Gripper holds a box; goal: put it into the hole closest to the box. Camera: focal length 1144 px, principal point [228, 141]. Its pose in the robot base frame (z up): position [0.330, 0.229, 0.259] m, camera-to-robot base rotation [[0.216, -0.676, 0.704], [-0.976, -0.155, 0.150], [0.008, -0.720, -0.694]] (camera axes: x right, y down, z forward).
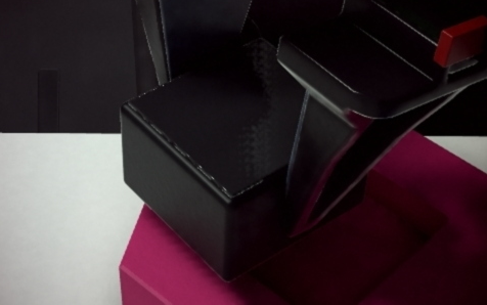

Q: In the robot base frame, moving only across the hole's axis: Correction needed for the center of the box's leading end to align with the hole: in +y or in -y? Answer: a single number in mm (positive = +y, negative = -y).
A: -22
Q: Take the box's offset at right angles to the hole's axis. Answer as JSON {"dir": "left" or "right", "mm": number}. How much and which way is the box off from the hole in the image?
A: {"dir": "left", "mm": 22}
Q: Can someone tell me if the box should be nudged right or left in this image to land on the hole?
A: It should be nudged right.
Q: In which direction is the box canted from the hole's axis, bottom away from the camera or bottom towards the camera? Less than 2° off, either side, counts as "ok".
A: ok
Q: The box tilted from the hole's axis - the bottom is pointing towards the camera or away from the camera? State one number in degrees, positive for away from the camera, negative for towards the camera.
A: -1.0
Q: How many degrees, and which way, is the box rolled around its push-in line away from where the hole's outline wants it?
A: 7.9° clockwise.
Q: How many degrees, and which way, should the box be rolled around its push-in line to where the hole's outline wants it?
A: 7.9° counterclockwise.
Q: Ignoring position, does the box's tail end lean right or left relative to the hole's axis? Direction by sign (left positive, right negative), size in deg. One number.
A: -1.0
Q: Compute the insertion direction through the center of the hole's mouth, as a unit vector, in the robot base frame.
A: [0.00, 0.00, -1.00]
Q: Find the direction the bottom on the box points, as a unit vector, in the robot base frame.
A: [-0.02, 0.01, -1.00]
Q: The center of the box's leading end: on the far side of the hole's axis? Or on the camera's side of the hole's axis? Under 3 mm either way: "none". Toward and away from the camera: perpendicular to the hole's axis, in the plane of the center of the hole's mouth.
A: none
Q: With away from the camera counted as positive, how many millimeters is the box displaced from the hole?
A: 2 mm
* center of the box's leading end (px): [243, 193]
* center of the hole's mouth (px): [318, 222]
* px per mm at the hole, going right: 3.5
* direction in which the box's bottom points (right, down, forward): [-0.03, 0.73, 0.68]
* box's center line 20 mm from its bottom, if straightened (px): [244, 141]
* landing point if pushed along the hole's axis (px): [242, 212]
